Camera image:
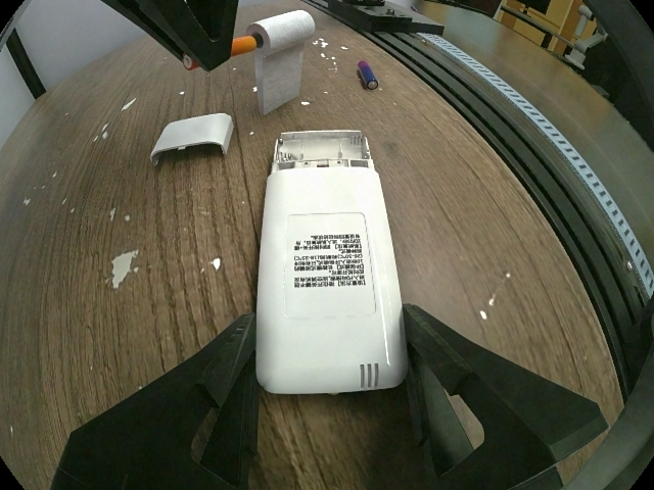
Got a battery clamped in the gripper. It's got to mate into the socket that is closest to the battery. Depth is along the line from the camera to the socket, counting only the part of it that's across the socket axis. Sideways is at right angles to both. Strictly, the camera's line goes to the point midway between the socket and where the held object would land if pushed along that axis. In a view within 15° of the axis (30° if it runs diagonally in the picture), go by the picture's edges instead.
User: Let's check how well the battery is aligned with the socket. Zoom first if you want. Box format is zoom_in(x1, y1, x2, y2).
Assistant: zoom_in(180, 0, 290, 110)
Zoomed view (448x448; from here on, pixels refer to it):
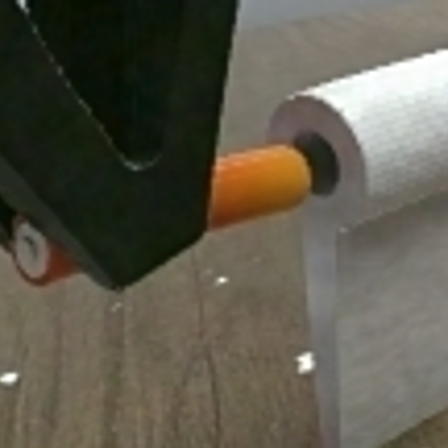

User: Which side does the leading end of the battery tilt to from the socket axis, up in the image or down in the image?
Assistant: down

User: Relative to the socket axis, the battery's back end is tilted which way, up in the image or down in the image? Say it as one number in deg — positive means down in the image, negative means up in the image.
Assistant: -7

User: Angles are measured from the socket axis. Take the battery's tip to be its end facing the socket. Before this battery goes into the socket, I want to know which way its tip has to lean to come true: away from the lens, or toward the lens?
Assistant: Toward the lens

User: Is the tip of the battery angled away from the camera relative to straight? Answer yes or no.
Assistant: yes
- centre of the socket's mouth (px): [314, 163]
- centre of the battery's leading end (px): [287, 178]
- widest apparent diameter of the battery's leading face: 65 px
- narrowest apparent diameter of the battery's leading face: 50 px
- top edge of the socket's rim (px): [302, 131]
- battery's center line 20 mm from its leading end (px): [179, 204]
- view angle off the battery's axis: 46°
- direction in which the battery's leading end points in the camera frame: [0.51, -0.64, 0.57]
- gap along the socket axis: 5.1 mm
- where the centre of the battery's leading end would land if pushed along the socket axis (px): [314, 167]
